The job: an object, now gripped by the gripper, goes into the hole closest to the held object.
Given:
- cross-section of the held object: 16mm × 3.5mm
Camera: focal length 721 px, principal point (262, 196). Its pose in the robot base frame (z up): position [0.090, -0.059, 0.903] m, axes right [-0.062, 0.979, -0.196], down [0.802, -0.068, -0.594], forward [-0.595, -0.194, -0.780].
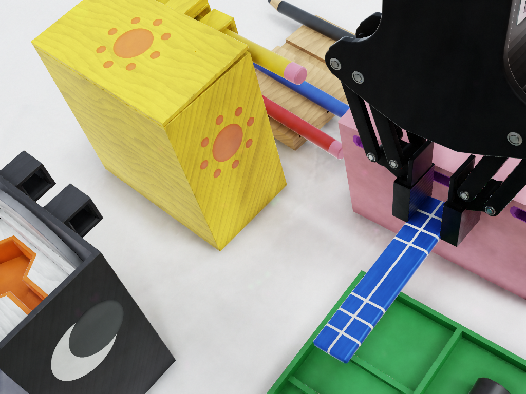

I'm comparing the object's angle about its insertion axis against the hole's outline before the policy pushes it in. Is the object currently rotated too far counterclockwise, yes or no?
Yes.
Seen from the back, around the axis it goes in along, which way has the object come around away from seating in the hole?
Counterclockwise
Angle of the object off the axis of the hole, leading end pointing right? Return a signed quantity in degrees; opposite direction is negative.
0
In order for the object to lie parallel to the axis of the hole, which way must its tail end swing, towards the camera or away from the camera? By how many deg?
1 deg towards
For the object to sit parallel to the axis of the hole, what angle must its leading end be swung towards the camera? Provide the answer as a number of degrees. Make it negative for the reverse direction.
-1
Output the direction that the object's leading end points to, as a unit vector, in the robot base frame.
[-0.81, 0.59, 0.01]
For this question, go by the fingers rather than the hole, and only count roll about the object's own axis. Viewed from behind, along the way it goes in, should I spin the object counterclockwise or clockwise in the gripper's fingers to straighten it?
clockwise
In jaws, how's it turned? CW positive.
-8°
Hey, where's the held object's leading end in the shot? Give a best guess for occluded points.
(444, 202)
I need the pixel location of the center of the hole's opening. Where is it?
(449, 182)
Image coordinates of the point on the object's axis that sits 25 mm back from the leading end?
(410, 246)
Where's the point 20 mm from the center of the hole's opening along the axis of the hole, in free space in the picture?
(424, 216)
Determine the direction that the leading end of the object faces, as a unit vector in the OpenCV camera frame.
[0.62, -0.70, 0.36]
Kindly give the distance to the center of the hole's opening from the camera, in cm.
31.3 cm
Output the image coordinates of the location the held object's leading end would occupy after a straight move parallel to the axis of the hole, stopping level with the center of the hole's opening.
(457, 184)
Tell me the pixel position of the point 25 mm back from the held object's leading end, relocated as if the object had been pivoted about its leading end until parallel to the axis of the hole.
(410, 246)
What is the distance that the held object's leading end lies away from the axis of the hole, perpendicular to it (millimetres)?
3.8
